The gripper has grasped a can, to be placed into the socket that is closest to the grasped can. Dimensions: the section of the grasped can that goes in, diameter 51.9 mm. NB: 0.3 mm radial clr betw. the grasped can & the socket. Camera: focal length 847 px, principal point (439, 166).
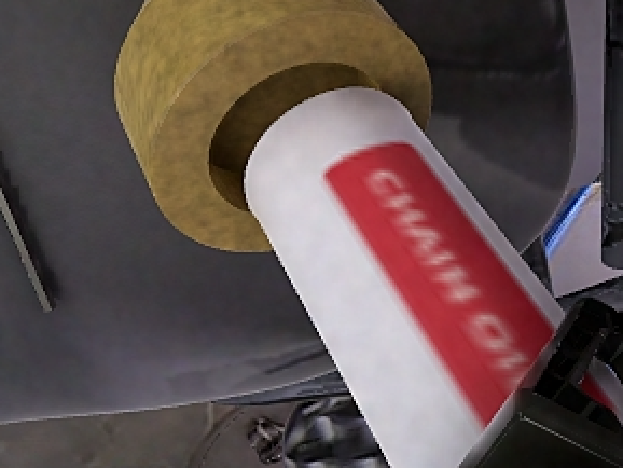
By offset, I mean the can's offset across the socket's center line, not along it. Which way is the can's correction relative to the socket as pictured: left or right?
Left

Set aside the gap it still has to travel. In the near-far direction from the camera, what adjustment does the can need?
Move it nearer the camera.

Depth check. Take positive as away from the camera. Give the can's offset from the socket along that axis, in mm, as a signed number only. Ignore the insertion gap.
+9.2
